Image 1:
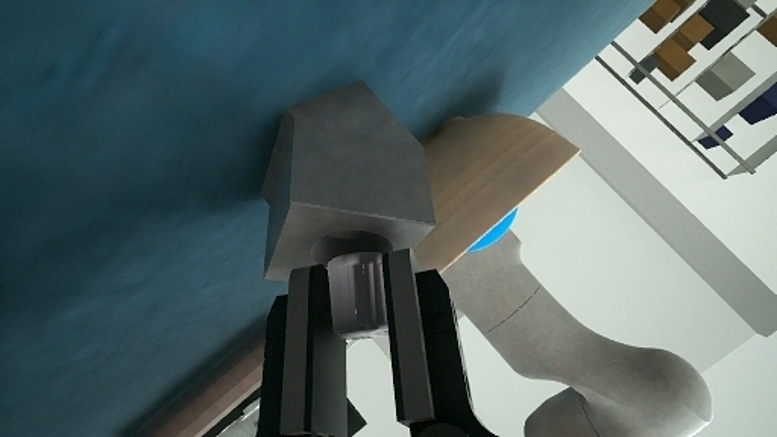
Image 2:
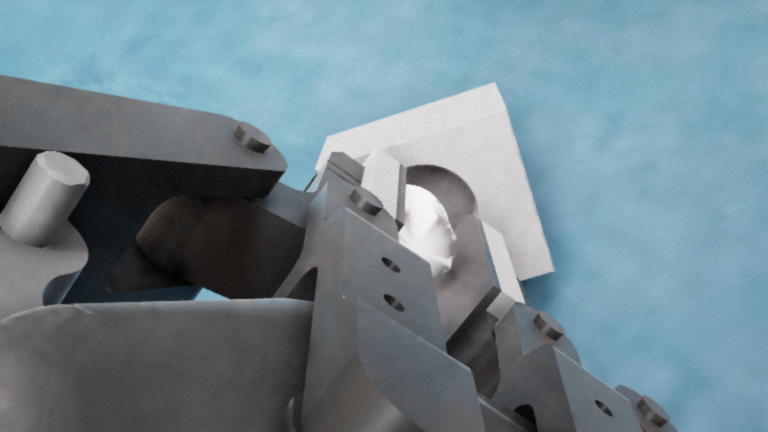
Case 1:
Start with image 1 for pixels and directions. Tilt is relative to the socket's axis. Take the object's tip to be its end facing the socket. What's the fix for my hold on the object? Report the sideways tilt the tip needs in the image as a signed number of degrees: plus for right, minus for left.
2.2°

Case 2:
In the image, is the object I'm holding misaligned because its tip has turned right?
No

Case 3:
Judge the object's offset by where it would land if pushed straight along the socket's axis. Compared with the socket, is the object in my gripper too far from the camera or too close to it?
It's too close to the camera.

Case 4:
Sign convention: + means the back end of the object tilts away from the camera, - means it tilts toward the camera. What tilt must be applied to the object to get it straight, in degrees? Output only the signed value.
-9.6

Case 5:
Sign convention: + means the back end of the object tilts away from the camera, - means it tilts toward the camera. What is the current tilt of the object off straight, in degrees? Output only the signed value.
+9.6

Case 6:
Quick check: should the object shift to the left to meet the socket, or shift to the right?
It should shift to the left.
